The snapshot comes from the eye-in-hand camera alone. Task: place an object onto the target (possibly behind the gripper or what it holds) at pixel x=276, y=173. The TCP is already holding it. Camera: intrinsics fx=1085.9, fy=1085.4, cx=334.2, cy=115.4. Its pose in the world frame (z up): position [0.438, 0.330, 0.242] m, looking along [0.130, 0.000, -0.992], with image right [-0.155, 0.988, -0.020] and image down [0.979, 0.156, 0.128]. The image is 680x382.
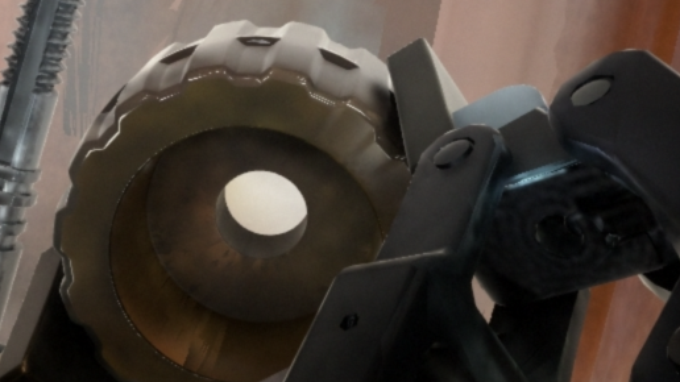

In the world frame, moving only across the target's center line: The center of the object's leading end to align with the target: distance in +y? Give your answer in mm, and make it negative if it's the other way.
+1
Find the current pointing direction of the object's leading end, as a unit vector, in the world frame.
[-0.12, 0.01, -0.99]
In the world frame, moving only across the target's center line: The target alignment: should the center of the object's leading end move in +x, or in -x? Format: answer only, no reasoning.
-x
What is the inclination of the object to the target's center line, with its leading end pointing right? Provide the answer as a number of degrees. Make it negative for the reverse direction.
+1
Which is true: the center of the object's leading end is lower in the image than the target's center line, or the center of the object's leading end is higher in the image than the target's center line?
lower
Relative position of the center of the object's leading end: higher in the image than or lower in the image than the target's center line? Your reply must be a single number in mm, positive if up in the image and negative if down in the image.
-2
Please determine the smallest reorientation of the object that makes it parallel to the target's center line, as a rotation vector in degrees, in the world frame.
[0, -7, 0]
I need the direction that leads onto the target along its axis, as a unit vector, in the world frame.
[0.00, 0.00, -1.00]
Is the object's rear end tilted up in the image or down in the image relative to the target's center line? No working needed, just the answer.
down
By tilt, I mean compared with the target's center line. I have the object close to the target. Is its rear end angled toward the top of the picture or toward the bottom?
Bottom
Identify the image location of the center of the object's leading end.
(268, 192)
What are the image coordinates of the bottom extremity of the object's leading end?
(272, 353)
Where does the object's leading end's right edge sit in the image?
(445, 194)
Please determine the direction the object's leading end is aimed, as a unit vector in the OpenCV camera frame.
[0.05, -0.25, 0.97]
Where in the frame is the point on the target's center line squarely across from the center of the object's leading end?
(273, 179)
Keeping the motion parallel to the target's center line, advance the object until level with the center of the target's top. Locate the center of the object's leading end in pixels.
(271, 186)
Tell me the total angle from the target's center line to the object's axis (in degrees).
7°
